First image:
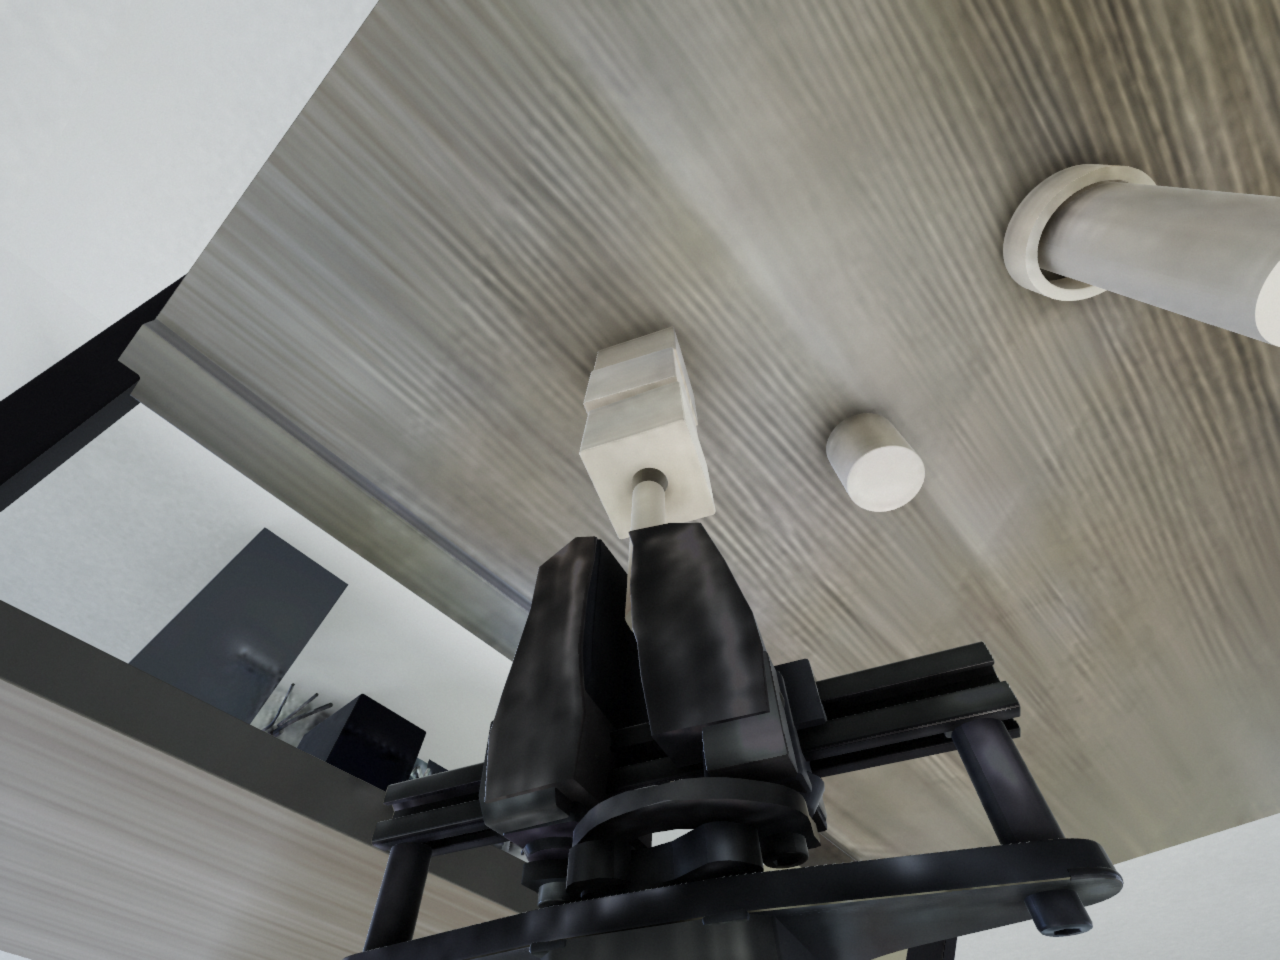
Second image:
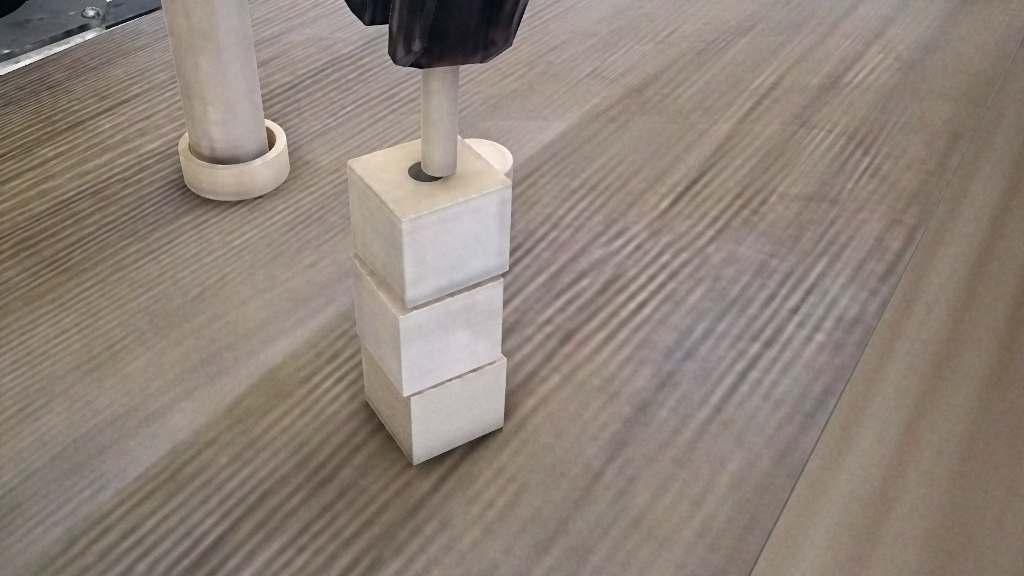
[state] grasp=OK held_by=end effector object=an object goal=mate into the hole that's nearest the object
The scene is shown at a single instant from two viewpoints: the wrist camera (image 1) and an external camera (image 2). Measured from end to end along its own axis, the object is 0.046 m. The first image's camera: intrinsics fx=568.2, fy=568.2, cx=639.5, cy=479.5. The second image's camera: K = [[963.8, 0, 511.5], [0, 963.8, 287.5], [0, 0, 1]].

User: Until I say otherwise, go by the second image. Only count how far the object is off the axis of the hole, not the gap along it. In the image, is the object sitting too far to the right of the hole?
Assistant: Yes

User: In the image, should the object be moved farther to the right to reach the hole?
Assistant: No

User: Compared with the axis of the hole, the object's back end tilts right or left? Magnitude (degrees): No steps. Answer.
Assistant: Right, 1 degree
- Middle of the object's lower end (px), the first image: (648, 493)
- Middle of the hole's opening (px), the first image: (649, 483)
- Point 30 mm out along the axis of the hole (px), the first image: (649, 552)
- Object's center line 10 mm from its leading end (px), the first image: (648, 515)
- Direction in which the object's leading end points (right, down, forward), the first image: [0.02, -0.53, 0.85]
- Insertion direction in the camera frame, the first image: [0.01, -0.51, 0.86]
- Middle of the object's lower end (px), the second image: (439, 167)
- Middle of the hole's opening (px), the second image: (427, 170)
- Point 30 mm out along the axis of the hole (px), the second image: (424, 56)
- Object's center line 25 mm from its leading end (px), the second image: (440, 73)
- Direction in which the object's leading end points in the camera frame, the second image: [-0.06, 0.77, 0.64]
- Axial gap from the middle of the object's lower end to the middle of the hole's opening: 0.7 mm
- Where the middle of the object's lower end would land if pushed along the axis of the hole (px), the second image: (439, 170)
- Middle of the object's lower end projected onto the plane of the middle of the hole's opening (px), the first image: (648, 492)

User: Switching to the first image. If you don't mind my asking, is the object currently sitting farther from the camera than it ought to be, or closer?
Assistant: farther
